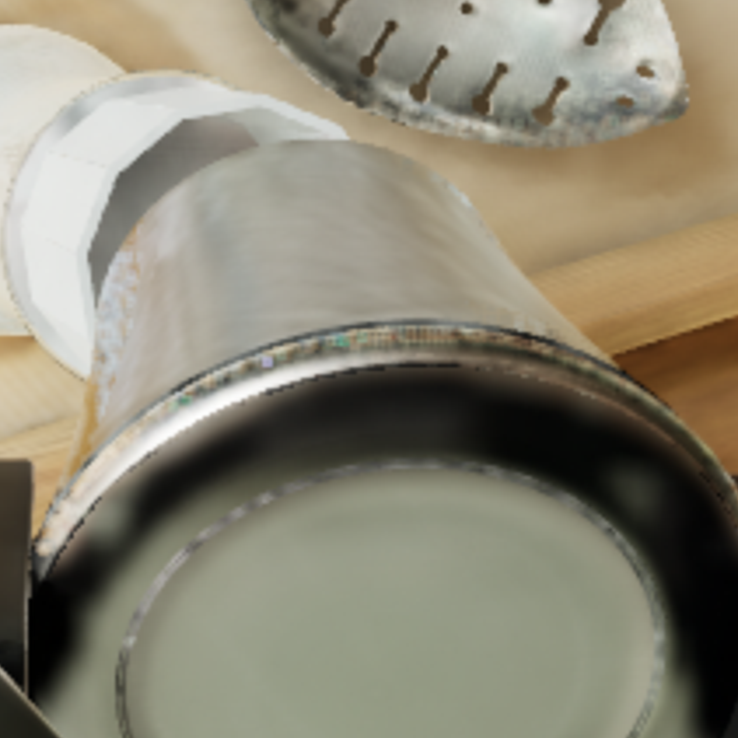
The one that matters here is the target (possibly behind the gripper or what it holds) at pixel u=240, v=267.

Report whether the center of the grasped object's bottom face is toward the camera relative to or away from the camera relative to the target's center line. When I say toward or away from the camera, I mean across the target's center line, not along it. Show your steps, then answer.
Leading end at (301, 330), target at (240, 267)
Gap along the axis ≈ 17.1 mm
Pushed straight on, it lands at (253, 309)
Its miss has a component of 28.9 px away from the camera
Scale that way ≈ 7.58 px/mm
Offset = 28.9 / 7.58 = 3.8 mm
=> Away

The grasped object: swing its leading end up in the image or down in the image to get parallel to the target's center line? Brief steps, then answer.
Leading end at (301, 330)
50 mm back along its center line: (366, 599)
If it were straight, that would be at (498, 419)
The difference has a component of 219.9 px down in the image
At about 11.21 px/mm, that's 219.9 / 11.21 = 19.6 mm
Its tail end leans asin(19.6 / 50) = 23° that way, so its leading end points up in the image
=> Down

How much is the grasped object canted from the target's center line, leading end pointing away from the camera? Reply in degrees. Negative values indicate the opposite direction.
3

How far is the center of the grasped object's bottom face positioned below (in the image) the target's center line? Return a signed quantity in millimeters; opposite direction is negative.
4.2
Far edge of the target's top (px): (382, 327)
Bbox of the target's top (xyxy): [77, 96, 396, 430]
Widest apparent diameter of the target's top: 339 px
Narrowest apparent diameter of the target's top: 313 px
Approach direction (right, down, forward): [-0.21, -0.24, 0.95]
